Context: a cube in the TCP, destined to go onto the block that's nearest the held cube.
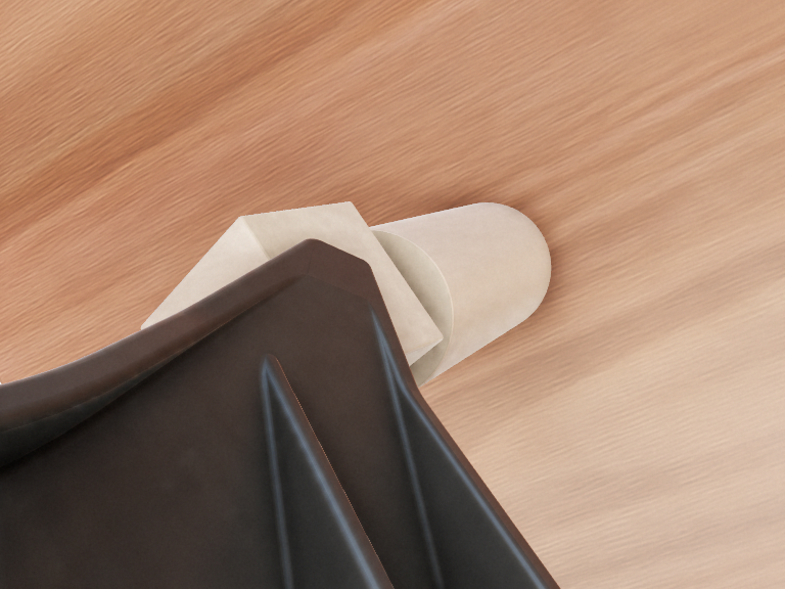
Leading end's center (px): [343, 316]
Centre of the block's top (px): [368, 316]
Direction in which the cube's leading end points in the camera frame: [0.53, -0.17, 0.83]
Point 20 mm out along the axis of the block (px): [328, 330]
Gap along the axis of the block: 5.1 mm

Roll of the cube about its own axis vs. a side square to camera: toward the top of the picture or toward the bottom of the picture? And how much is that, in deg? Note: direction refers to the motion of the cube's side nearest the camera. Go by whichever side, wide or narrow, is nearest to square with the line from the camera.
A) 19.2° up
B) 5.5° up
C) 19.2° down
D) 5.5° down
A

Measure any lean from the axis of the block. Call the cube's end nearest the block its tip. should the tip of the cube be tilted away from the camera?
yes

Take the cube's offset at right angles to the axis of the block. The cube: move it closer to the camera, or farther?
Closer

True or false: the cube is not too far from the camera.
False

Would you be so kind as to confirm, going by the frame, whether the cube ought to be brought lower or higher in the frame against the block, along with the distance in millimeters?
Lower, 1.3 mm

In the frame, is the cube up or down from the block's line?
It's up from the line in the frame.
